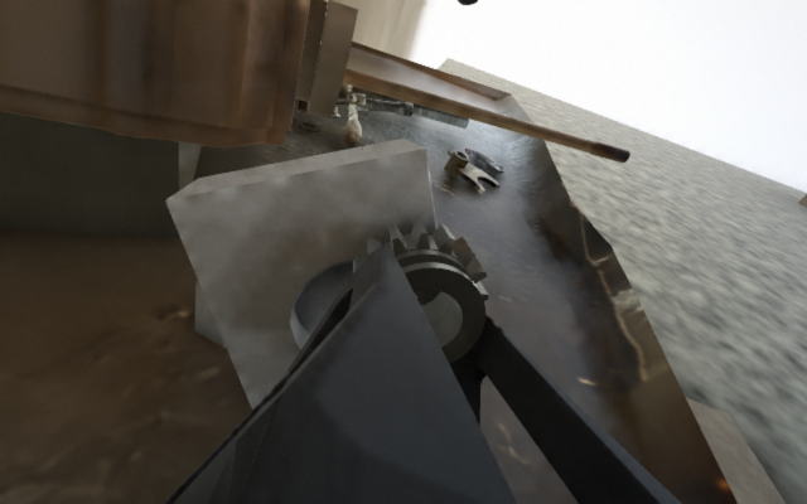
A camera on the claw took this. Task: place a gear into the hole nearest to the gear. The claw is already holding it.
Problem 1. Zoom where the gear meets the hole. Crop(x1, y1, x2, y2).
crop(170, 20, 620, 470)
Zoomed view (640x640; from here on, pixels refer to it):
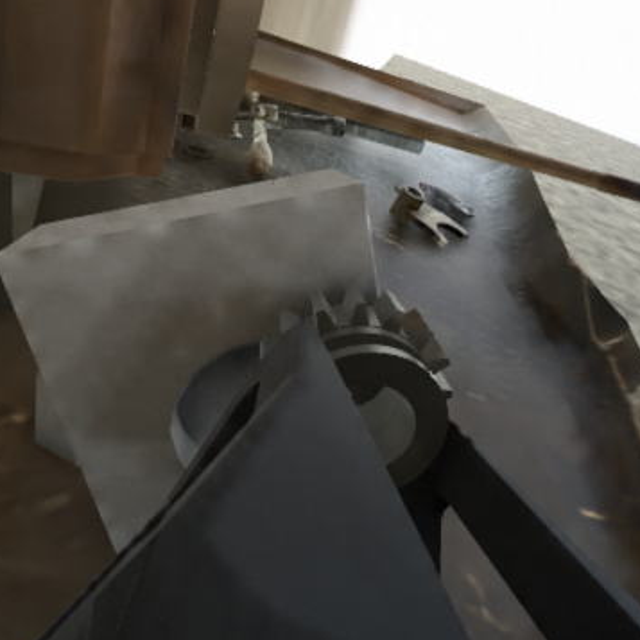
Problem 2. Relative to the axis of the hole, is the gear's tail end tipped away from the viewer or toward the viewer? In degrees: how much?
0°
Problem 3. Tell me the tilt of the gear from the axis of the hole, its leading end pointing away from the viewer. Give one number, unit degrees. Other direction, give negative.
0
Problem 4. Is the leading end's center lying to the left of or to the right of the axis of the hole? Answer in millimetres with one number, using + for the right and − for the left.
20.3
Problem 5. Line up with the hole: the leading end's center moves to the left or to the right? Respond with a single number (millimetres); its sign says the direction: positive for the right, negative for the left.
-20.3
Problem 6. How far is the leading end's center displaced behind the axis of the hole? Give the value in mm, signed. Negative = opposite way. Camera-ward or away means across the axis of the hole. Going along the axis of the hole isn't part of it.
-6.9
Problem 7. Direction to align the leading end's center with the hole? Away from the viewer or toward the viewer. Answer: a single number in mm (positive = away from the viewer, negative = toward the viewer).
6.9
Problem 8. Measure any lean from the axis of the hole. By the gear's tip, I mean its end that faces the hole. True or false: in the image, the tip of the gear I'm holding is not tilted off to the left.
True
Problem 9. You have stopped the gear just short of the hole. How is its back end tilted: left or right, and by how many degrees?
Left, 5°
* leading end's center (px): (347,371)
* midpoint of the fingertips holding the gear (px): (358,393)
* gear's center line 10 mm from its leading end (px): (354,395)
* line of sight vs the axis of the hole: 31°
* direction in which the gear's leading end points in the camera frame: [-0.12, -0.39, 0.91]
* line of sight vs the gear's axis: 29°
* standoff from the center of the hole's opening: 2.3 mm
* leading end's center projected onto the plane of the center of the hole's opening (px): (345,367)
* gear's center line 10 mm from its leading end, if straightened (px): (359,393)
